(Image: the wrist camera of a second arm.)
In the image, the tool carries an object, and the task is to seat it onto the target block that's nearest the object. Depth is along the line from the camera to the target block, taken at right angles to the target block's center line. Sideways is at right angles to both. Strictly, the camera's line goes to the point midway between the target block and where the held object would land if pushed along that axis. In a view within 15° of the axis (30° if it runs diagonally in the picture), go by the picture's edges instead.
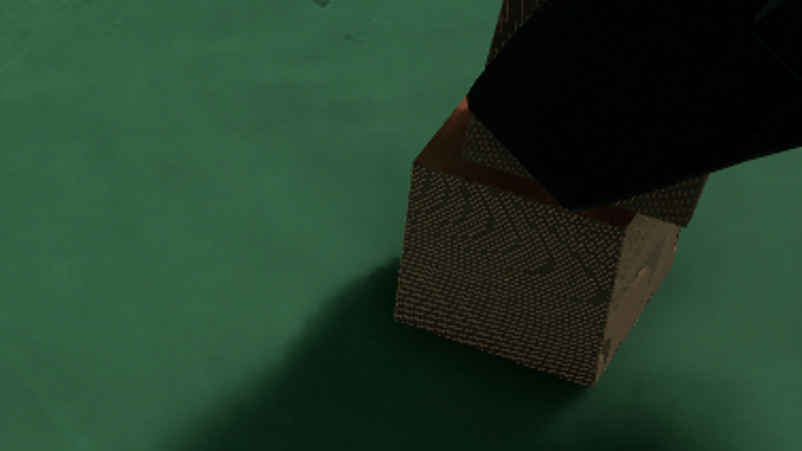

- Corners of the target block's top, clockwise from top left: (501, 47), (711, 104), (626, 229), (409, 162)
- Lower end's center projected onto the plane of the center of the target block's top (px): (596, 154)

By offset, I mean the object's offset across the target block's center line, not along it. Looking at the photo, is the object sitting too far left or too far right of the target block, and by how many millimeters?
Too far right, 5.0 mm

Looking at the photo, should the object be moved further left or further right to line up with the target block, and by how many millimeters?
Further left, 5.0 mm
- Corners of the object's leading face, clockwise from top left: (524, 35), (741, 96), (687, 229), (458, 159)
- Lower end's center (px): (601, 127)
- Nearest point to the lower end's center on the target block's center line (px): (565, 106)
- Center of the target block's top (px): (561, 133)

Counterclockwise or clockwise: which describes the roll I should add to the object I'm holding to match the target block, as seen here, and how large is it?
Clockwise, 7°.

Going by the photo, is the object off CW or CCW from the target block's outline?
It's off 7° CCW.
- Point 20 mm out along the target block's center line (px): (582, 12)

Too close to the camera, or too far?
Too close.

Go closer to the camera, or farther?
Farther.
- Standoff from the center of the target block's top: 4.6 mm

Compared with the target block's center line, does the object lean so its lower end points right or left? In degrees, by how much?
6° left

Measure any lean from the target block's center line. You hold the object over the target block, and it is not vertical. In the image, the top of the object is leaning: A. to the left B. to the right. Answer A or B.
B

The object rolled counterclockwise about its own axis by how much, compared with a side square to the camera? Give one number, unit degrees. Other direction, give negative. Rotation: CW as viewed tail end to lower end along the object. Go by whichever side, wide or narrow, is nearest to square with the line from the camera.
-4
